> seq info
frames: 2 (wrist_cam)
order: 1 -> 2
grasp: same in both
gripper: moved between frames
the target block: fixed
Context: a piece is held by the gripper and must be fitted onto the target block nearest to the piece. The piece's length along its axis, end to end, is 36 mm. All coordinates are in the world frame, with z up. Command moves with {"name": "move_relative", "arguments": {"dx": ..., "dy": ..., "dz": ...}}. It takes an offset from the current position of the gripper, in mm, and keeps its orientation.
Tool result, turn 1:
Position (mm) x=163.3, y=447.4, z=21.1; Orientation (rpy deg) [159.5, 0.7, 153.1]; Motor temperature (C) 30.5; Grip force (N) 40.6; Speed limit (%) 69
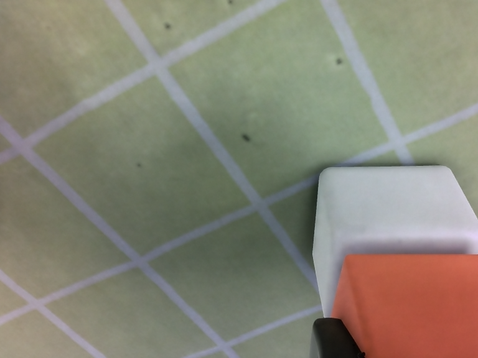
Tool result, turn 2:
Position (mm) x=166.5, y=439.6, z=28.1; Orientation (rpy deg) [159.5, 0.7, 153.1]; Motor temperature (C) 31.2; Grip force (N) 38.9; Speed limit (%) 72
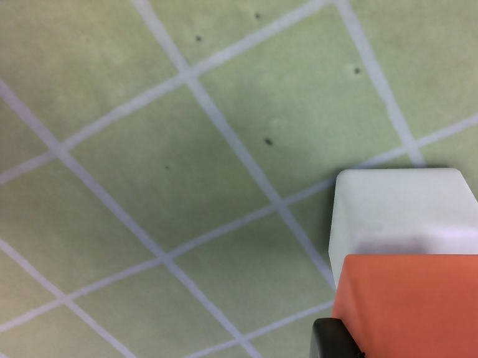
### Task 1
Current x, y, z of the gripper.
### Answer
x=166.5, y=439.6, z=28.1
